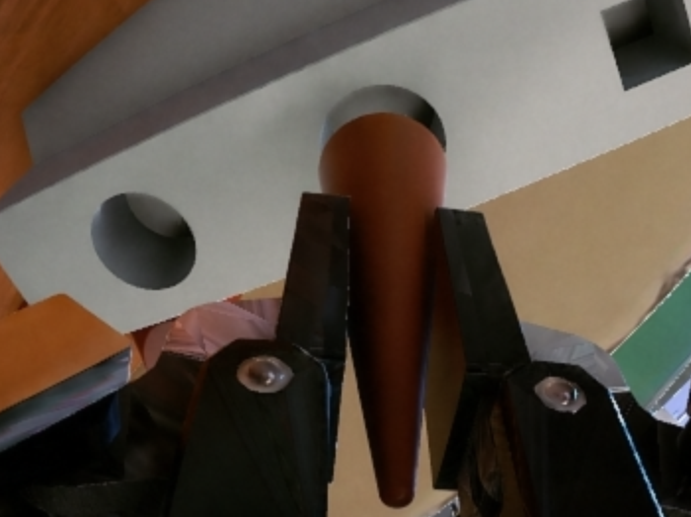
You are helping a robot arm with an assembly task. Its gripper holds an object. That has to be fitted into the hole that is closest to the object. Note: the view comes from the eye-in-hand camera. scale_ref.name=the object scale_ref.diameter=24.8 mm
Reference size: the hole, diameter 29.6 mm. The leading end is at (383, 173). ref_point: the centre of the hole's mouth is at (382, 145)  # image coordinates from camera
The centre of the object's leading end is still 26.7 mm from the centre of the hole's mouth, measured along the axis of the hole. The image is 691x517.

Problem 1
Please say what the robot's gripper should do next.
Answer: Move the object 5.3 mm away from the camera. Then guide it straight in.

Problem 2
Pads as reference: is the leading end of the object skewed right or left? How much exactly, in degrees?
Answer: 0°
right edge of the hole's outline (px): (446, 143)
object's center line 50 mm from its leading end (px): (390, 337)
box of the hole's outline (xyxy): [319, 84, 445, 201]
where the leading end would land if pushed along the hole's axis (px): (381, 124)
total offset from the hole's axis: 5.3 mm
